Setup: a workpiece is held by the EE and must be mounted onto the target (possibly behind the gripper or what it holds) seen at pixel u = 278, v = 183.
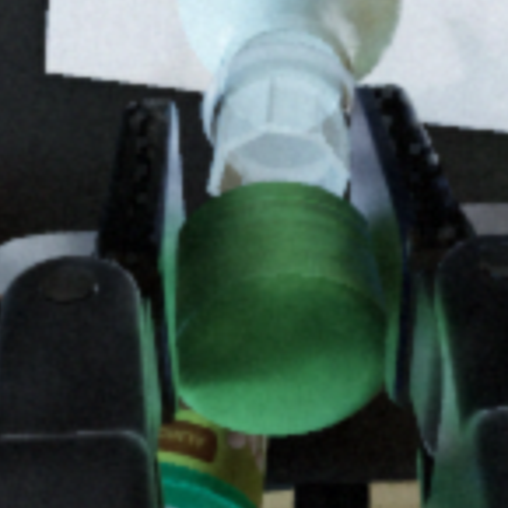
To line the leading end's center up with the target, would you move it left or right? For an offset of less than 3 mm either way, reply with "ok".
ok
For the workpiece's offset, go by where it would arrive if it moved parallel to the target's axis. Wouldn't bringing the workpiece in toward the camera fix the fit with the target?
No
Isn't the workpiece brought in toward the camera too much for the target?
Yes
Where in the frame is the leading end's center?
[274, 266]
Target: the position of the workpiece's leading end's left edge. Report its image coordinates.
[167, 265]
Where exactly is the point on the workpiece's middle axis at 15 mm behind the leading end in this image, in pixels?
[281, 351]
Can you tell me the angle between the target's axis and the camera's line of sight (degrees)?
35°
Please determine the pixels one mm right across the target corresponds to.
6.9
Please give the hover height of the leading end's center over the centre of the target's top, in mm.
23.8 mm
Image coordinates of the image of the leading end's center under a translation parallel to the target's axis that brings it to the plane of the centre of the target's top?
[281, 160]
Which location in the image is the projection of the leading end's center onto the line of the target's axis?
[270, 290]
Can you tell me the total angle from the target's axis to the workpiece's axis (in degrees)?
6°
